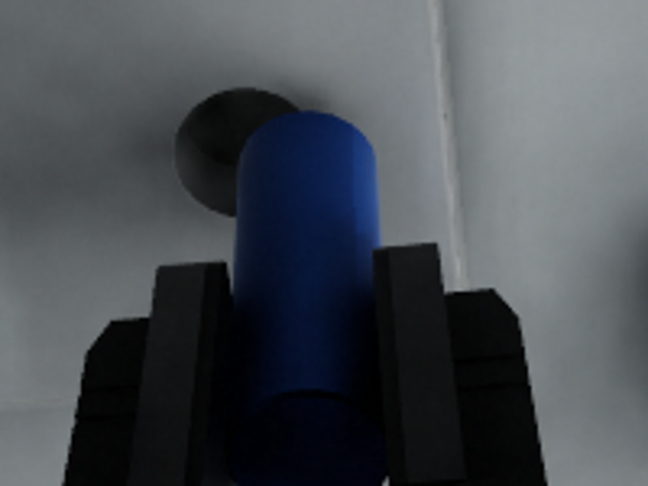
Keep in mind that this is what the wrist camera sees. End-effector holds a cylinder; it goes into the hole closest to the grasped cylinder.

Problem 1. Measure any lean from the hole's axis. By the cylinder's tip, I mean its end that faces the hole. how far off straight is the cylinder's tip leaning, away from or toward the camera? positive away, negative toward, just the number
-8°

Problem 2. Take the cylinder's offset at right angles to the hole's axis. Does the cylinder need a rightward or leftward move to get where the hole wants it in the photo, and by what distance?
Leftward, 7.3 mm

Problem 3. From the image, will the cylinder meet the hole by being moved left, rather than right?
Yes
